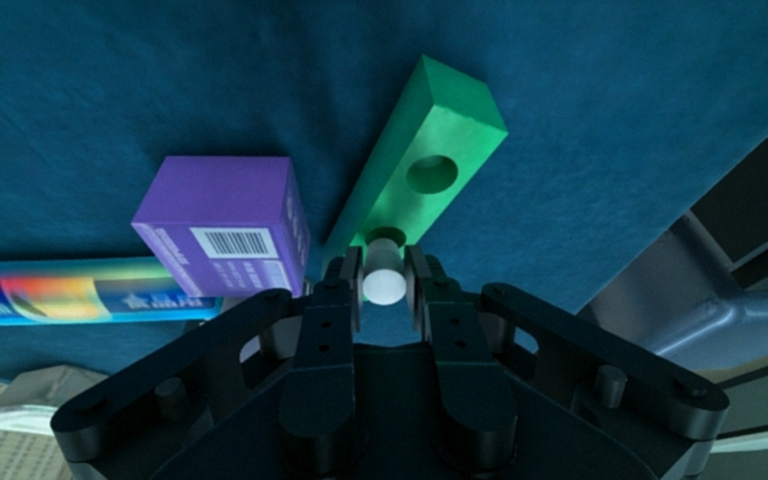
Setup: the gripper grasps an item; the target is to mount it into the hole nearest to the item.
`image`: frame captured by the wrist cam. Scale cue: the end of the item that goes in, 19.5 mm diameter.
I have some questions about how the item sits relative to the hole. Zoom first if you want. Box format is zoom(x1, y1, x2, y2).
zoom(330, 200, 450, 320)
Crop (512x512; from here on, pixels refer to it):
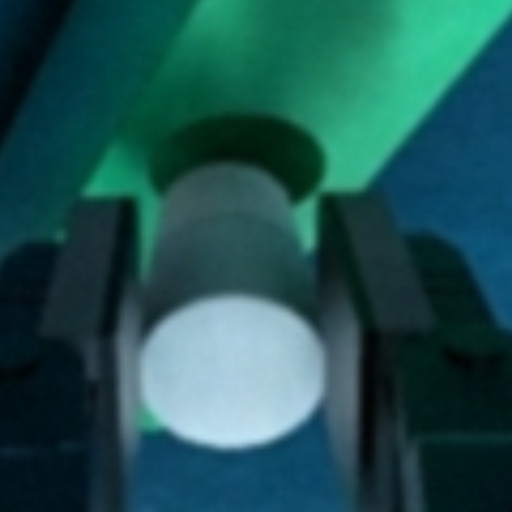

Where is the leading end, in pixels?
[225, 220]

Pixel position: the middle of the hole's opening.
[237, 170]

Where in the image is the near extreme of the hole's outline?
[234, 113]

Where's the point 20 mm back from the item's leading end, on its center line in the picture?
[229, 317]

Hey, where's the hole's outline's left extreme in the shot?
[147, 175]

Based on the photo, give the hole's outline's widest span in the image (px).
179

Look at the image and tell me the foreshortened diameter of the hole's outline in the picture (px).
109

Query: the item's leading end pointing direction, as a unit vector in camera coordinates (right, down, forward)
[-0.02, -0.51, 0.86]

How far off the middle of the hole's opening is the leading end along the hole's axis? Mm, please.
4.9 mm

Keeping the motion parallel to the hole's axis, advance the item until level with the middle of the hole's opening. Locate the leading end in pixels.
[224, 188]

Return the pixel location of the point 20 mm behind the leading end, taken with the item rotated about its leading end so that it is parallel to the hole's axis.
[233, 363]

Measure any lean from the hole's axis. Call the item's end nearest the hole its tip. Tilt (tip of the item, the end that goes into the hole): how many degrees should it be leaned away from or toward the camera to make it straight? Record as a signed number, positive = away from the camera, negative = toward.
-22°

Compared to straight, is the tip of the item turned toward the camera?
No

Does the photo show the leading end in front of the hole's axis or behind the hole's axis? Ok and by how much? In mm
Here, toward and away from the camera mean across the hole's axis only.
3.4 mm behind

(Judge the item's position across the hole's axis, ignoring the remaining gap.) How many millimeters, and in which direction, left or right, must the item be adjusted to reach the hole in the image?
1.8 mm, right

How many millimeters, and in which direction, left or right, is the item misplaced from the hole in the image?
1.8 mm, left
